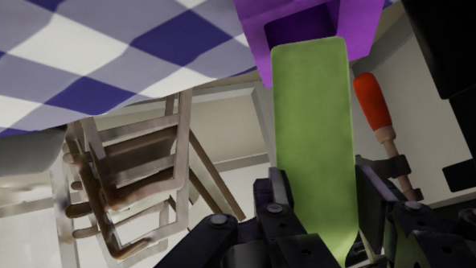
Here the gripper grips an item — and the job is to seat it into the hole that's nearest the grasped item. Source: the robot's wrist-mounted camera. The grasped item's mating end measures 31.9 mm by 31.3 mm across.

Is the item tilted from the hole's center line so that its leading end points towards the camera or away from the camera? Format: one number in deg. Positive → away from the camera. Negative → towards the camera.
-6
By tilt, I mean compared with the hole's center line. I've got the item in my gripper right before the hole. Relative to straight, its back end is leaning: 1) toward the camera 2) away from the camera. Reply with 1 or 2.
2
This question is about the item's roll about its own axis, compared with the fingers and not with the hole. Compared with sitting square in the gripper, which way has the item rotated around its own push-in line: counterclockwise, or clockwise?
It has rotated counterclockwise, by 19 degrees.
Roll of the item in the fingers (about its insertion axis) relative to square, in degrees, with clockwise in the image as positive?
-19°
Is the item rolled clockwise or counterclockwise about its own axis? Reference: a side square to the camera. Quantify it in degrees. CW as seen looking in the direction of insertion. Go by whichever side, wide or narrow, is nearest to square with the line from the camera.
counterclockwise, 7°
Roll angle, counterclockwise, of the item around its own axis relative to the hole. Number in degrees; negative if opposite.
+9
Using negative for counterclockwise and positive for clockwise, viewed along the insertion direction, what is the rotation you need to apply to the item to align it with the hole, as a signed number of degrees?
+9°
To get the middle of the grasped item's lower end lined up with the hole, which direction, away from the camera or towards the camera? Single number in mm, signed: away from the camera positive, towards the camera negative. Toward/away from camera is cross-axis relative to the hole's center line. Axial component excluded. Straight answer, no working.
+2
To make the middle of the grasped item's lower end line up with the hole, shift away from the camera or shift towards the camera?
away
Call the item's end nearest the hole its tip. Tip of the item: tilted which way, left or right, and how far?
14° to the right
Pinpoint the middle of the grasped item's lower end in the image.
[310, 49]
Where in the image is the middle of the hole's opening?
[302, 30]
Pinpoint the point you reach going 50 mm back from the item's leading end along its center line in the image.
[317, 158]
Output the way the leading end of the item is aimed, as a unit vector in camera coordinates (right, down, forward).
[-0.04, -1.00, 0.09]
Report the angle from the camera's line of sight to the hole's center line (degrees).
62°
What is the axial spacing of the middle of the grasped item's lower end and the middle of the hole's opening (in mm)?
12 mm
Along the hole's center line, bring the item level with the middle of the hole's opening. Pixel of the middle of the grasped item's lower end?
[303, 28]
